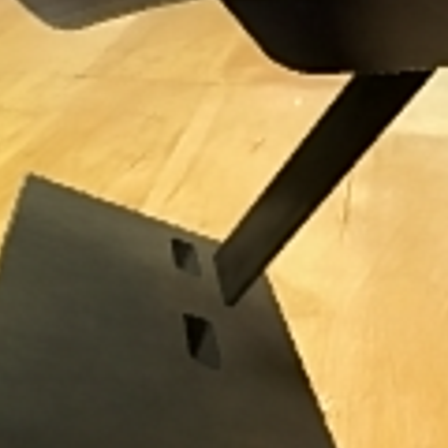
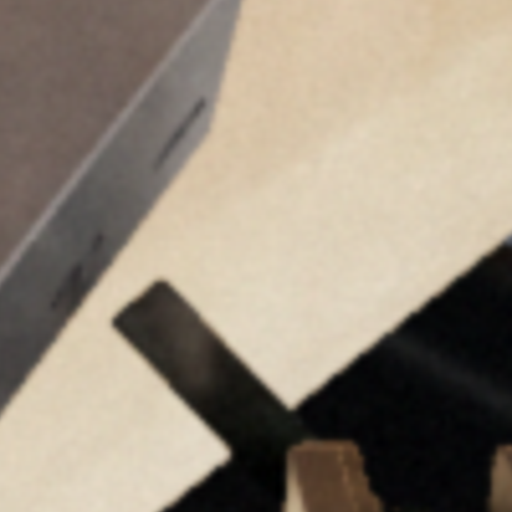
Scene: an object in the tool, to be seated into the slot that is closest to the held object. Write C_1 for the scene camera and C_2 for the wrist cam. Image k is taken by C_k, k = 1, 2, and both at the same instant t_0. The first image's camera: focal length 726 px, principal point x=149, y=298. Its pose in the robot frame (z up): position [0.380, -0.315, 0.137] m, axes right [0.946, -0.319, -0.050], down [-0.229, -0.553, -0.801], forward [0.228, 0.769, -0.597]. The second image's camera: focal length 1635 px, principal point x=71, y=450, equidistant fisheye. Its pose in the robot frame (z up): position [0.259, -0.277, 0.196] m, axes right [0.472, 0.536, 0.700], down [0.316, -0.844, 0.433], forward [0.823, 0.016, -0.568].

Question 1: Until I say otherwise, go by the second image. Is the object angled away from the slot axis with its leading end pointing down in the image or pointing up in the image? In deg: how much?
Up, 14°
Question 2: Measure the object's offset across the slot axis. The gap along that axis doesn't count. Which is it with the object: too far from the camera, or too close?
Too close to the camera, 1.1 mm.
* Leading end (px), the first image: x=219, y=283
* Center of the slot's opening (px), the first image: x=202, y=340
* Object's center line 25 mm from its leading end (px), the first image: x=369, y=93
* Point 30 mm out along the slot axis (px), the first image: x=331, y=88
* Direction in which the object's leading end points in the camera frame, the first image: [-0.47, 0.65, 0.59]
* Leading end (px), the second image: x=134, y=297
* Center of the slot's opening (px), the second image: x=78, y=268
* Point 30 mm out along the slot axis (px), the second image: x=307, y=410
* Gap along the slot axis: 0.0073 m
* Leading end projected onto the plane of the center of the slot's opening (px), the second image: x=79, y=263
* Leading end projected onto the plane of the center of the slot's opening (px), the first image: x=192, y=336
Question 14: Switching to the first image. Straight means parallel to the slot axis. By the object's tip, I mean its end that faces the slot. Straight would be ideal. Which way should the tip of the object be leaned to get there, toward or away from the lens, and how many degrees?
Toward the lens, 10°
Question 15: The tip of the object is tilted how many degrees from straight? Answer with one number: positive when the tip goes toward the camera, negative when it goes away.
-10°
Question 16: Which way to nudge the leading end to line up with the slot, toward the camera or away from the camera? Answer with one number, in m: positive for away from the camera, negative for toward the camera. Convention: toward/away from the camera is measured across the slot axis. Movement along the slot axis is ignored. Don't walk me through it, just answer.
0.0004
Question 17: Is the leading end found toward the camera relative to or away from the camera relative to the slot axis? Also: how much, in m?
Toward, 0.0004 m
